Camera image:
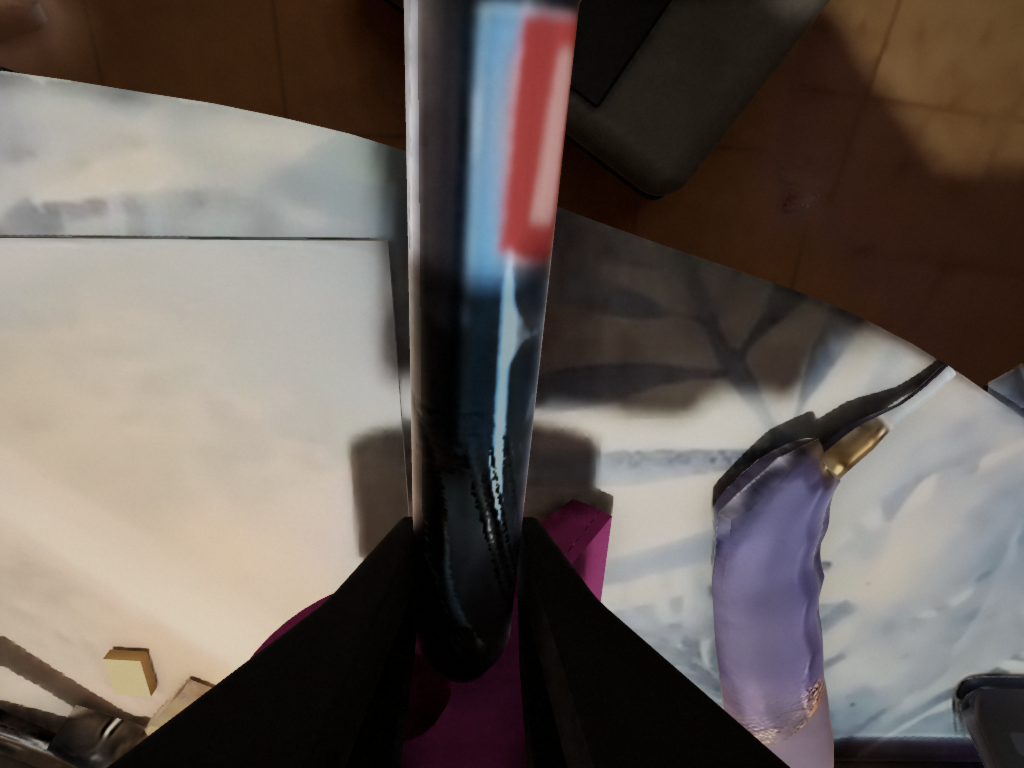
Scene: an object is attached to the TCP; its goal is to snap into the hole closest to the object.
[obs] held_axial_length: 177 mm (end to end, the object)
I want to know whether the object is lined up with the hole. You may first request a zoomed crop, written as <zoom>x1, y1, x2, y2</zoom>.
<zoom>220, 178, 810, 768</zoom>
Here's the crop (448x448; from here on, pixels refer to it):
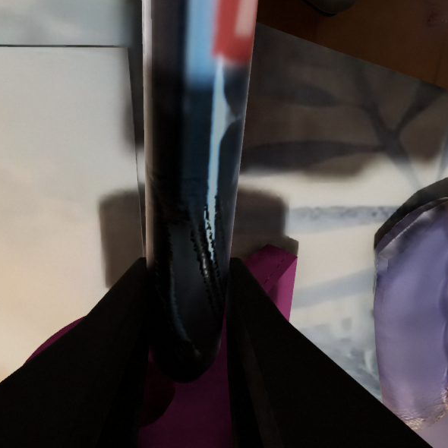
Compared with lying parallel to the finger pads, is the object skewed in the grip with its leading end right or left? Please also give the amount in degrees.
left, 1°
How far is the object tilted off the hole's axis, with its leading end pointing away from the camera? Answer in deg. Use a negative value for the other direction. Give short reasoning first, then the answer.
If it were straight, the object would be seen about 41° from end-on
It's seen about 39° from end-on
Its back end leans 41 - 39 = 2° toward the camera, so its leading end points away from the camera
Answer: 2
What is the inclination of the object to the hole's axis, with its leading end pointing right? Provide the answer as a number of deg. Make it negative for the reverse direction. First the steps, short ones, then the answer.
Leading end at [183, 358]
50 mm back along its center line: [186, 189]
If it were straight, that would be at [183, 185]
The difference has a component of 2.7 px right
At about 4.86 px/mm, that's 2.7 / 4.86 = 0.6 mm
Its back end leans asin(0.6 / 50) = 1° that way, so its leading end points left
Answer: -1
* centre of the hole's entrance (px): [137, 391]
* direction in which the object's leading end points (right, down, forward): [-0.05, 0.89, 0.46]
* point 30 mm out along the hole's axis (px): [132, 304]
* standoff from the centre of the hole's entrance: 12.0 mm
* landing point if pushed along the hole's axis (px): [183, 390]
